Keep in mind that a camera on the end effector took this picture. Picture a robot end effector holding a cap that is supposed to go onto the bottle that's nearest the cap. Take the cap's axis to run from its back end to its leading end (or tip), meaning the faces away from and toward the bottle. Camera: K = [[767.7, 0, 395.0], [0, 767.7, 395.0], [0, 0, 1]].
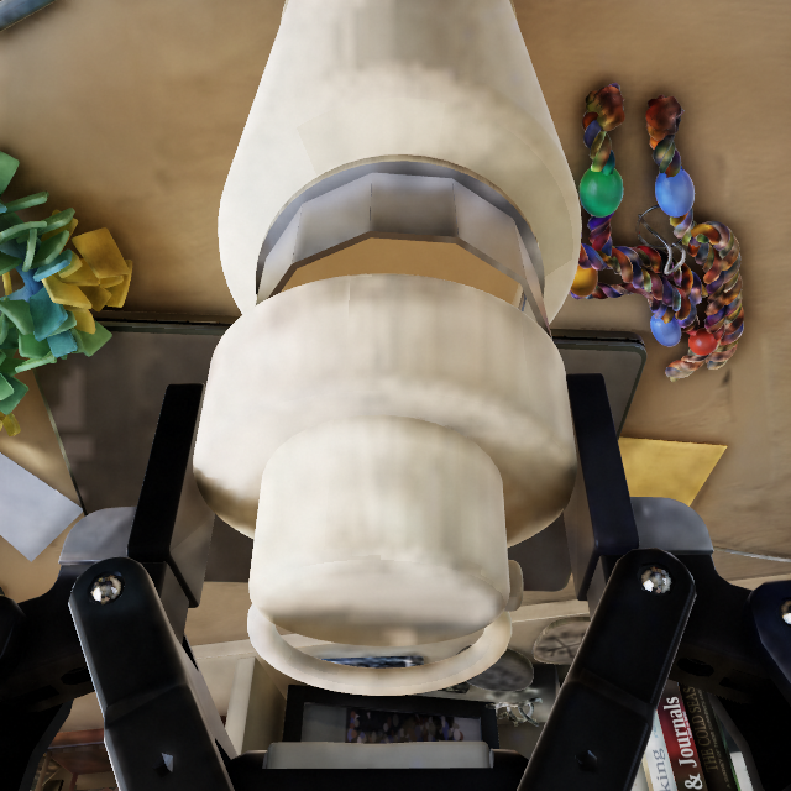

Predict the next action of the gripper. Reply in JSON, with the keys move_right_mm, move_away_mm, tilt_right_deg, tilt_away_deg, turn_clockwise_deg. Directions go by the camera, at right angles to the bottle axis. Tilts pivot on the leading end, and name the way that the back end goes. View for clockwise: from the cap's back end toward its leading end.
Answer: {"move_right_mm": 2.5, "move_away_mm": 0.5, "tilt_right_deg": 1, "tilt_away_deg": -13, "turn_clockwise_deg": 0}
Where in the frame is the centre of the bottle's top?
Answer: [400, 362]
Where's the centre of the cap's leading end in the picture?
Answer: [387, 390]
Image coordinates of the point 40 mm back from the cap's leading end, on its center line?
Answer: [383, 581]
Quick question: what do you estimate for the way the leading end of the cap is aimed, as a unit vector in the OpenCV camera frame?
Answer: [0.01, -0.83, 0.56]
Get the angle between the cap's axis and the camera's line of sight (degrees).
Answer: 56 degrees
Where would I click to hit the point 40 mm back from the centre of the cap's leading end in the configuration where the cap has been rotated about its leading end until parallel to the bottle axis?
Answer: [385, 555]
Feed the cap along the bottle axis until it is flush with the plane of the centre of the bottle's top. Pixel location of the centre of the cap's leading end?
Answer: [388, 360]
